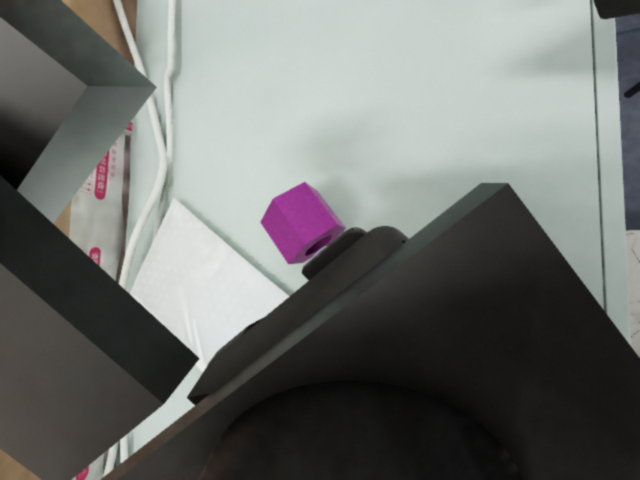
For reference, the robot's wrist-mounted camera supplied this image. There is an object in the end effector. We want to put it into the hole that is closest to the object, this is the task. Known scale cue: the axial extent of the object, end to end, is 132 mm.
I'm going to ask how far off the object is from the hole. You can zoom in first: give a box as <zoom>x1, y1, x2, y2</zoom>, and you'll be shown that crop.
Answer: <zoom>260, 200, 360, 300</zoom>
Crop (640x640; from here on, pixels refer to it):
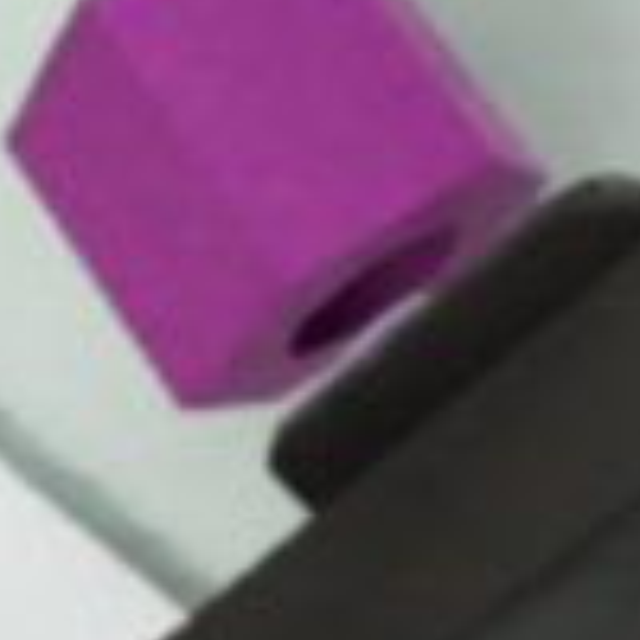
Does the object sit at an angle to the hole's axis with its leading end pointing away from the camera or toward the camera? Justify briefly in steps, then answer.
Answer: If it were straight, the object would be seen about 78° from end-on
It's seen about 71° from end-on
Its tail end leans 78 - 71 = 7° toward the camera, so its leading end points away from the camera
So: away
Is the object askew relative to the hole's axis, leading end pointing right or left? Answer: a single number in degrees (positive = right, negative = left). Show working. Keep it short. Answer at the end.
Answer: Leading end at (394, 325)
10 mm back along its center line: (453, 407)
If it were straight, that would be at (455, 409)
The difference has a component of 0.5 px left
At about 10.59 px/mm, that's 0.5 / 10.59 = 0.0 mm
Its tail end leans asin(0.0 / 10) = 0° that way
So: 0
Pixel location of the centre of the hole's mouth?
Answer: (375, 292)
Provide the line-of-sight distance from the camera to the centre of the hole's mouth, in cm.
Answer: 15.0 cm
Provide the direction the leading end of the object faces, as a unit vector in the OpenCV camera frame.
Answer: [-0.55, -0.76, 0.36]
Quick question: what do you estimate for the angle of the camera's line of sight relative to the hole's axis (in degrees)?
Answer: 77
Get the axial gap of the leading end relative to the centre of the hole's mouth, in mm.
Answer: 3.7
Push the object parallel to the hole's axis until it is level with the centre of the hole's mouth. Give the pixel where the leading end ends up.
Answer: (373, 295)
